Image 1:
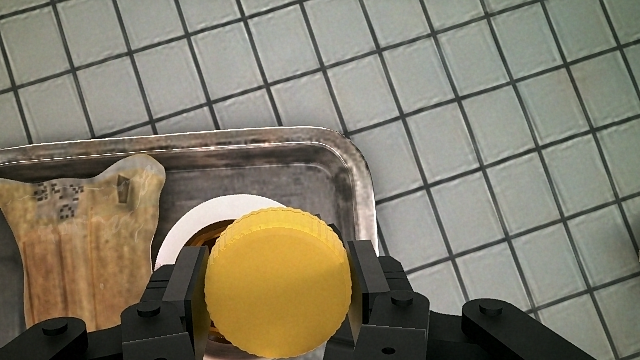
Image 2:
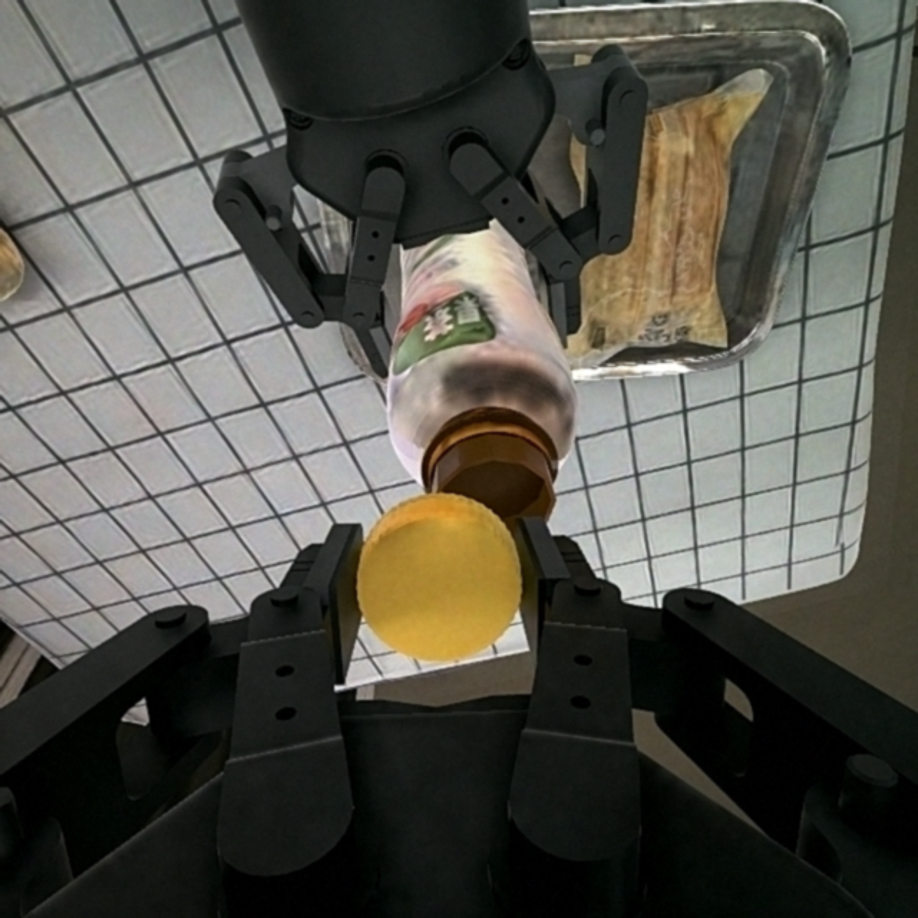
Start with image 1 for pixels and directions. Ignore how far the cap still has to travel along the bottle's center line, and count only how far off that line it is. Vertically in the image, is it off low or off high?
High

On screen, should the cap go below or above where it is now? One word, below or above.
below

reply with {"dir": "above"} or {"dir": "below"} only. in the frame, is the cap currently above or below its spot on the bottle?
{"dir": "above"}

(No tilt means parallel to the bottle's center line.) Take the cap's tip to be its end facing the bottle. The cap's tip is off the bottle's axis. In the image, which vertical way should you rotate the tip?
Down

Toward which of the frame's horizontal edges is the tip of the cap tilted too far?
Toward the top edge

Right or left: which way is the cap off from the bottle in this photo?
It's off to the right.

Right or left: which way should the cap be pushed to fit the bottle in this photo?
It should be pushed to the left.
